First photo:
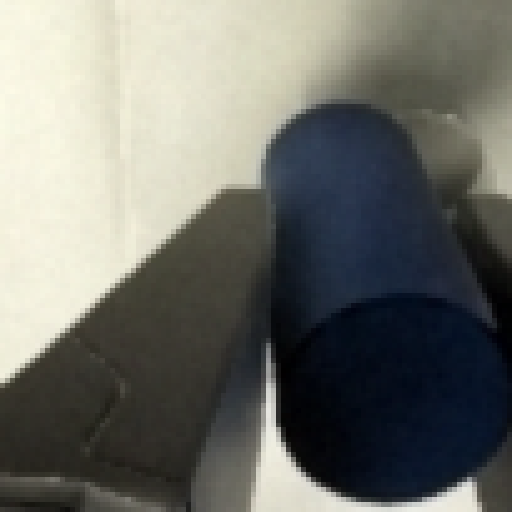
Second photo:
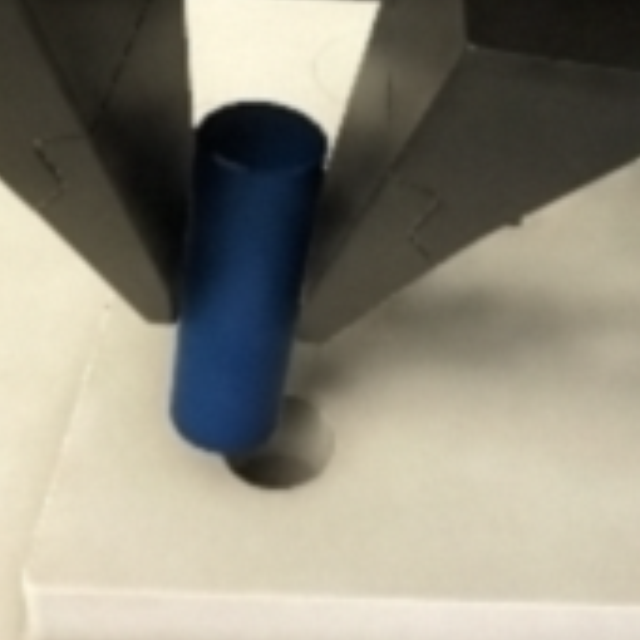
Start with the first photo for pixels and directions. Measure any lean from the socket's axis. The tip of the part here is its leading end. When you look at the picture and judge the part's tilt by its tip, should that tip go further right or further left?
The tip should go further right.
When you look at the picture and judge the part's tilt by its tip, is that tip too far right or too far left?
The tip is too far left.
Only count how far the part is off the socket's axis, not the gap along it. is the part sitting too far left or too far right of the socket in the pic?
too far left
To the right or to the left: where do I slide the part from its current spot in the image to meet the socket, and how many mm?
To the right, 8 mm
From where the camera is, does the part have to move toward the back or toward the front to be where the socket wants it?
back
